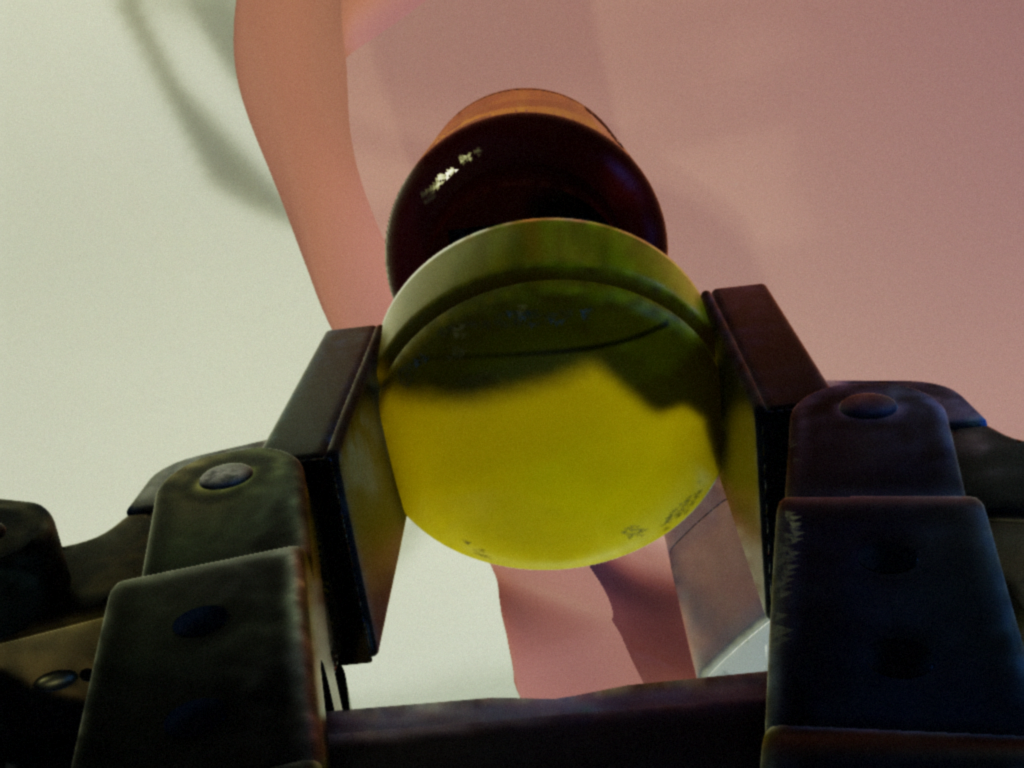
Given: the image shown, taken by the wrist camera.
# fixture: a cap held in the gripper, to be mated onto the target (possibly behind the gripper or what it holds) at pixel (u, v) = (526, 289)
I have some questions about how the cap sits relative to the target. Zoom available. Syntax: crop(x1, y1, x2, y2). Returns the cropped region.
crop(290, 60, 870, 640)
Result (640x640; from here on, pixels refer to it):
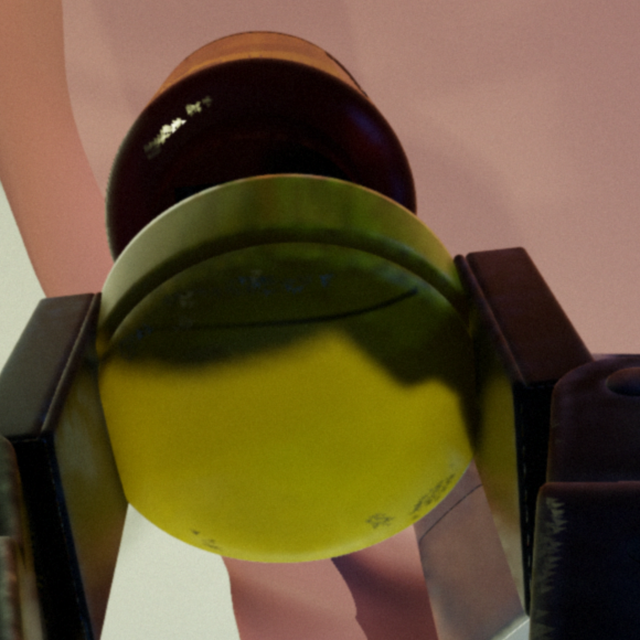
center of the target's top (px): [260, 253]
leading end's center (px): [282, 339]
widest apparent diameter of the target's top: 232 px
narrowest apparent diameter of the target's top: 224 px
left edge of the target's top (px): [144, 253]
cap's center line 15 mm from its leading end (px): [291, 429]
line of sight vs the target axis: 13°
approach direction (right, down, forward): [0.01, -0.29, 0.96]
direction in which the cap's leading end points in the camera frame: [-0.04, -0.59, 0.80]
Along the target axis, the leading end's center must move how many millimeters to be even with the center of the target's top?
Unclear from nearly end-on: probably 25 to 44 mm. A side view would help.
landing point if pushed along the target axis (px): [277, 255]
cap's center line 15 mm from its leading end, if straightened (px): [284, 383]
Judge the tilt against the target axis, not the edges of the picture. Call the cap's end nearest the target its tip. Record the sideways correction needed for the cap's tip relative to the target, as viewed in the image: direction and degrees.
Right, 3°
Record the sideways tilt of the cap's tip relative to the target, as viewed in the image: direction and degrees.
Left, 3°
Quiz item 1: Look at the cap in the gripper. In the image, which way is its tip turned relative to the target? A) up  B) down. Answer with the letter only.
A
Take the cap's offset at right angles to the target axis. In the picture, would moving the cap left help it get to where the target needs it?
Yes
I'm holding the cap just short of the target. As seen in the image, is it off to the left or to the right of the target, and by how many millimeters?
To the right, 2.2 mm
